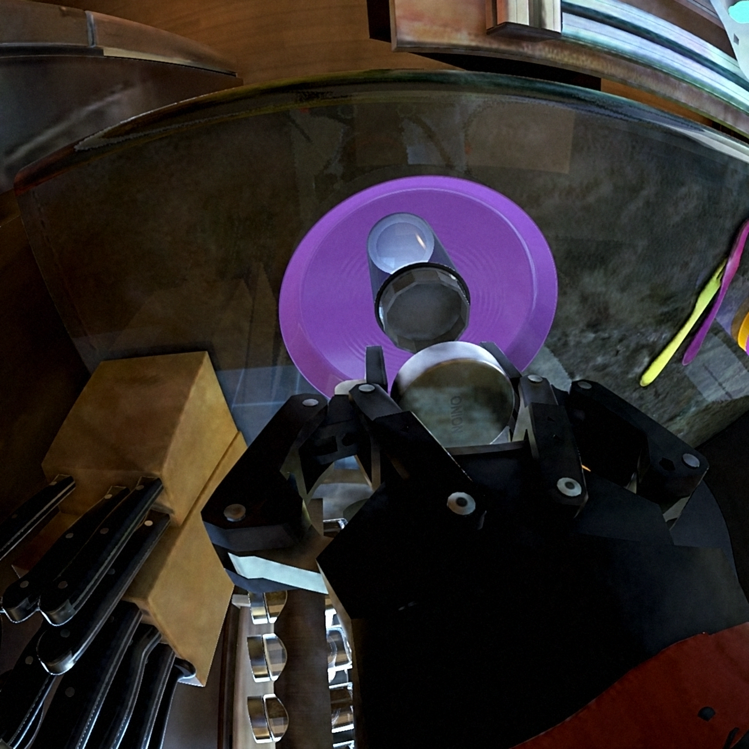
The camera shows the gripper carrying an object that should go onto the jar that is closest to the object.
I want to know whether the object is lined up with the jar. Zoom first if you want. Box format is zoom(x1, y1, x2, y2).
zoom(350, 250, 590, 490)
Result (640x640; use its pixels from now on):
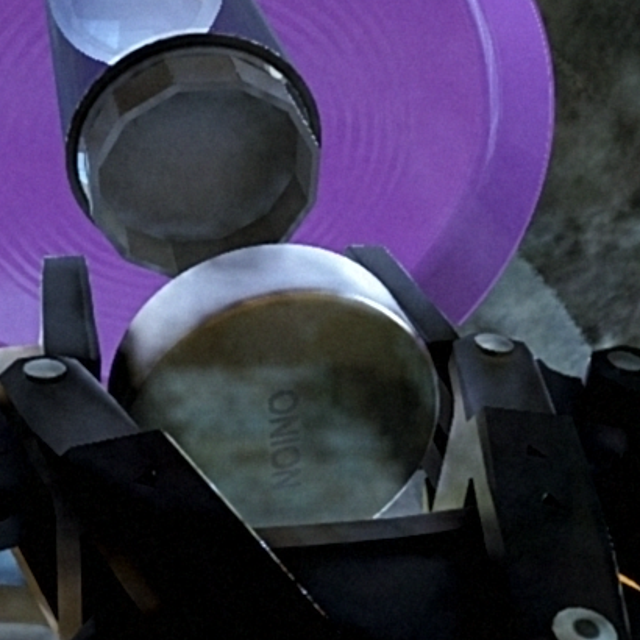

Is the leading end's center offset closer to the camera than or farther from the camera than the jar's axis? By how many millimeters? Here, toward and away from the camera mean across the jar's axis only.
Farther, 11.8 mm

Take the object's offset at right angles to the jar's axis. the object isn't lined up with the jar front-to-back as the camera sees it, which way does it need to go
forward, toward the camera

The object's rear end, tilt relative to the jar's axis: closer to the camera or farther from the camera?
Closer

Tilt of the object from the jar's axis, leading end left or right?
Left

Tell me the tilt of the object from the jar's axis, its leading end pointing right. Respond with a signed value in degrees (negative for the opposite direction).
-4
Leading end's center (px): (262, 386)
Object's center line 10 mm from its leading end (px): (279, 427)
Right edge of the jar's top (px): (319, 149)
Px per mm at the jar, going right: 6.4
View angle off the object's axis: 36°
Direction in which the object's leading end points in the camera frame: [-0.06, -0.50, 0.87]

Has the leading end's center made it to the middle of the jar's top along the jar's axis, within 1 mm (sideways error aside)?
No
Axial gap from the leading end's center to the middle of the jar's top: 33.7 mm
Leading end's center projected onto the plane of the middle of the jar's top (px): (218, 244)
